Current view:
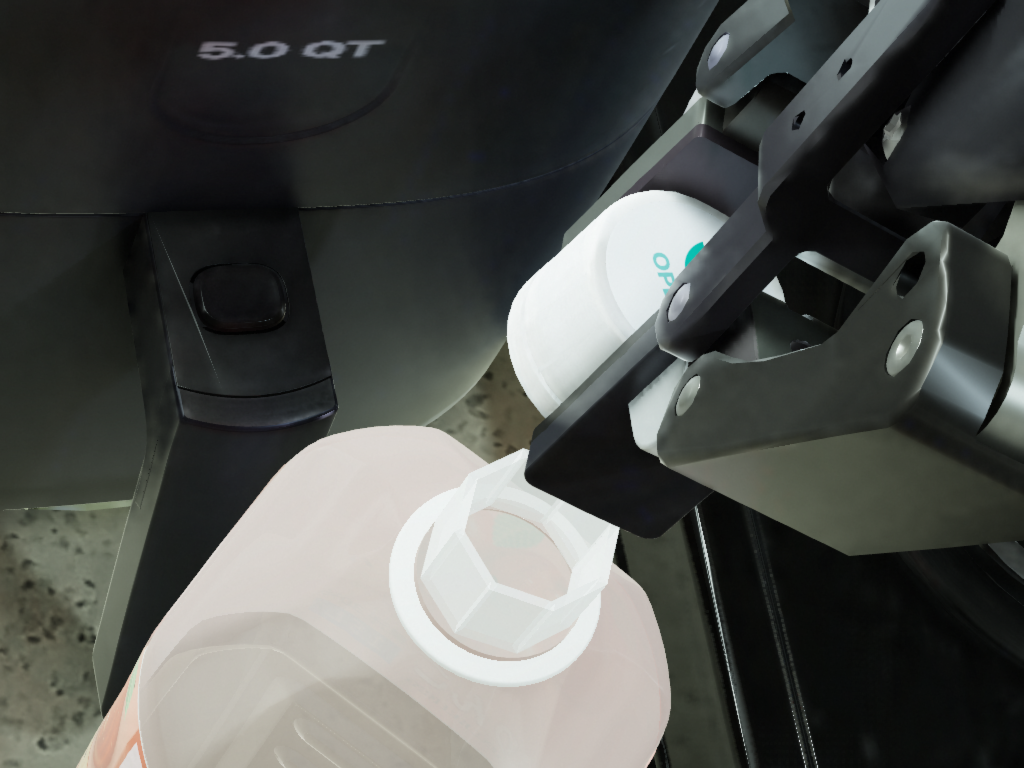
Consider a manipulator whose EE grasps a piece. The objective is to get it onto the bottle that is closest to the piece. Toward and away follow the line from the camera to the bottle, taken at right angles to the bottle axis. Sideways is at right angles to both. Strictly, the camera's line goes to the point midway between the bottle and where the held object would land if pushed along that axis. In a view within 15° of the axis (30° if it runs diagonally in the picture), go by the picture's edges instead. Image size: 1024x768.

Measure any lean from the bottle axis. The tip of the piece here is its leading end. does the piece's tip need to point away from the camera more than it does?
yes
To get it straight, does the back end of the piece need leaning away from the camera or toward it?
Toward the camera
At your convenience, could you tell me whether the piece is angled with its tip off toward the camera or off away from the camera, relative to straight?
Toward
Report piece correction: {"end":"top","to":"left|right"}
{"end":"top","to":"left"}
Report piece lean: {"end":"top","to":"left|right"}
{"end":"top","to":"right"}
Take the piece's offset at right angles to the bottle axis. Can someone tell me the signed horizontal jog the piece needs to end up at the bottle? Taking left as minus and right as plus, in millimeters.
+6.7 mm
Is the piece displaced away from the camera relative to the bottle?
Yes
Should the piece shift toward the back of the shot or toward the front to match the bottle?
Toward the front
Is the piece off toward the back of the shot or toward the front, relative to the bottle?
Toward the back
